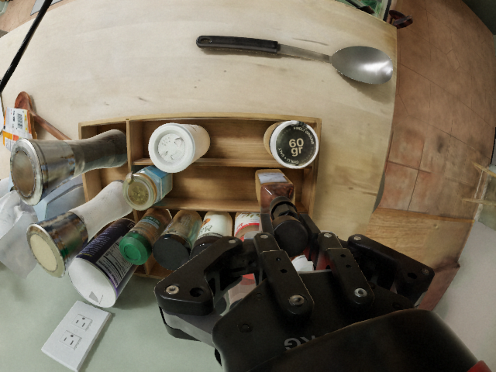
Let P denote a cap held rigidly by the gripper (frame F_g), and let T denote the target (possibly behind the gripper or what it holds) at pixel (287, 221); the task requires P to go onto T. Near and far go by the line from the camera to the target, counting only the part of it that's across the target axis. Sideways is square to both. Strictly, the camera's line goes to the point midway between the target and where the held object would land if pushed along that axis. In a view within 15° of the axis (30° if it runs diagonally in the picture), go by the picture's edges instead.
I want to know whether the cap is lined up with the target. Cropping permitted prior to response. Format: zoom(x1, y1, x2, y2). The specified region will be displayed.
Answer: zoom(230, 180, 330, 280)
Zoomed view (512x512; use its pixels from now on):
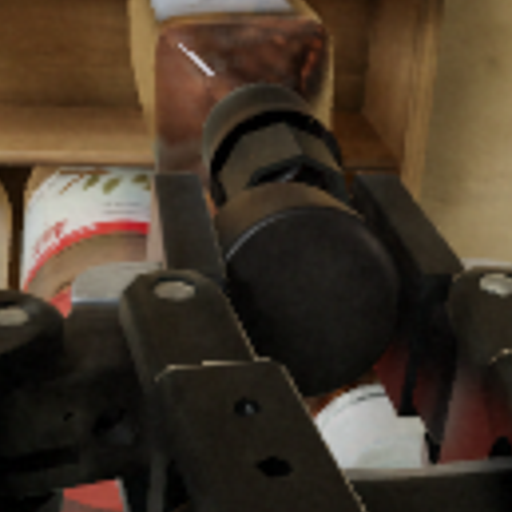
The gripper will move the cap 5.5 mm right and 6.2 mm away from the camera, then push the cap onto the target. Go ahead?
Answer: Not yet. Tilt the cap's tail end 5 degrees left and 12 degrees away from the camera, pivoting on its leading end. Then make that move, and push it straight on.
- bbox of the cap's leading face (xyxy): [193, 181, 363, 349]
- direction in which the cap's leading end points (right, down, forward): [-0.03, -0.04, 1.00]
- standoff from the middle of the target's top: 26.4 mm
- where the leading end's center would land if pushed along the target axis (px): (250, 196)
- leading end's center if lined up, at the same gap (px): (327, 283)
